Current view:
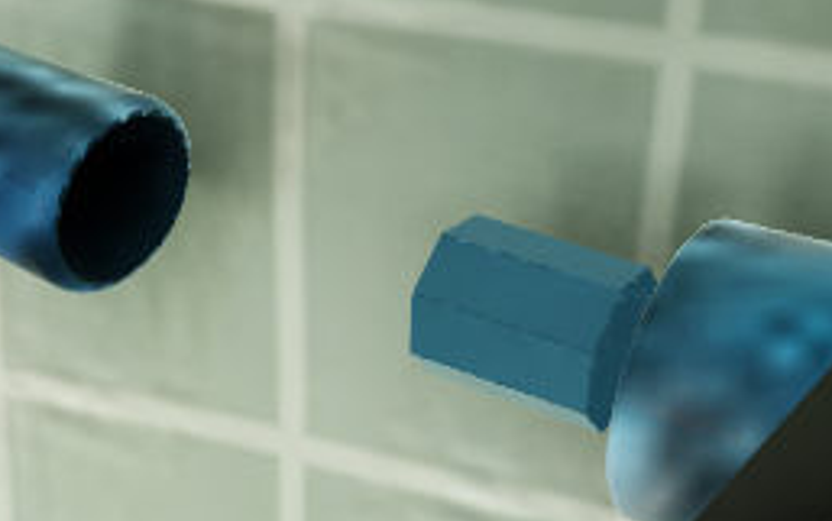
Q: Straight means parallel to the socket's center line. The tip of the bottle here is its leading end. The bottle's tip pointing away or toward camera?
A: away
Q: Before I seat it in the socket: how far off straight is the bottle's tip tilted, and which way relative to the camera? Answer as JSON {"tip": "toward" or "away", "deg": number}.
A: {"tip": "away", "deg": 7}
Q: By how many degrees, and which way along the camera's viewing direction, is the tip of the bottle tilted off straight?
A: 7° away from the camera
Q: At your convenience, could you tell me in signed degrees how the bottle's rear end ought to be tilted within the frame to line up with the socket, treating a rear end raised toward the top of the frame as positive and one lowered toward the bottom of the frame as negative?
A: -4°
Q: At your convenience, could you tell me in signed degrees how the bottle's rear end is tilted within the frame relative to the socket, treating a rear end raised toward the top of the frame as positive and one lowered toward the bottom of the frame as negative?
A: +4°
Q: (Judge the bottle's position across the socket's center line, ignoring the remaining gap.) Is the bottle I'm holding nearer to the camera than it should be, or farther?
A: It's farther than it should be.
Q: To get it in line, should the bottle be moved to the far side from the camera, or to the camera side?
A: To the camera side, 2.8 mm.
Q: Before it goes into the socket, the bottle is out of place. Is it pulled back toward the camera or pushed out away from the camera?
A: Pushed out
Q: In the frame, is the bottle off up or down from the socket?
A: up
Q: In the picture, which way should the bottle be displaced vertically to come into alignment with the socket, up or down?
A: Down
